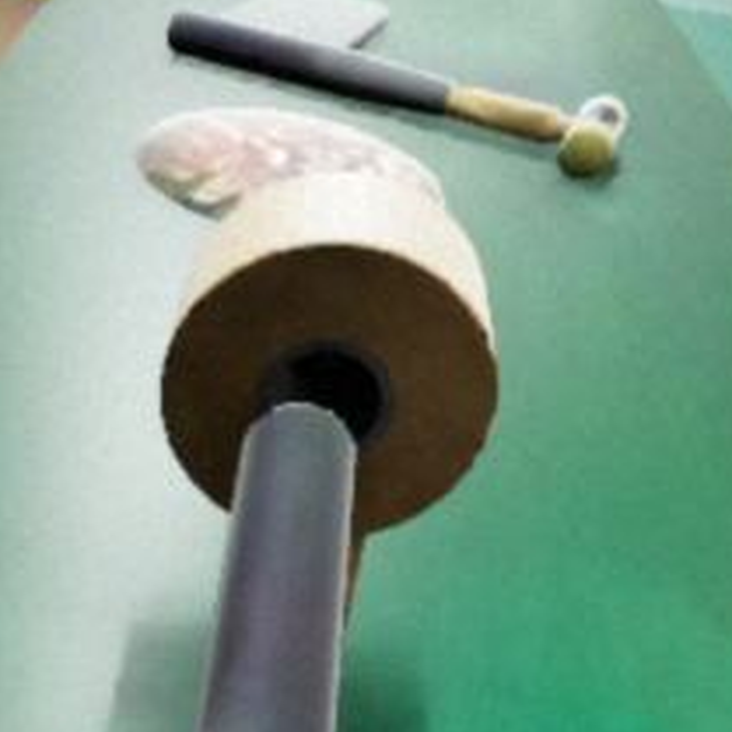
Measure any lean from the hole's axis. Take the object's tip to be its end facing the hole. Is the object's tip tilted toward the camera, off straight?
Yes.
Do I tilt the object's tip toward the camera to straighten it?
No.
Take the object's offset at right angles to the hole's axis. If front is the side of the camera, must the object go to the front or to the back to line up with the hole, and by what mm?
To the front, 3.2 mm.
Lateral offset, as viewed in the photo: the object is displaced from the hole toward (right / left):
Left
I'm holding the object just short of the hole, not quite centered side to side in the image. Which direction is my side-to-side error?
Leftward.
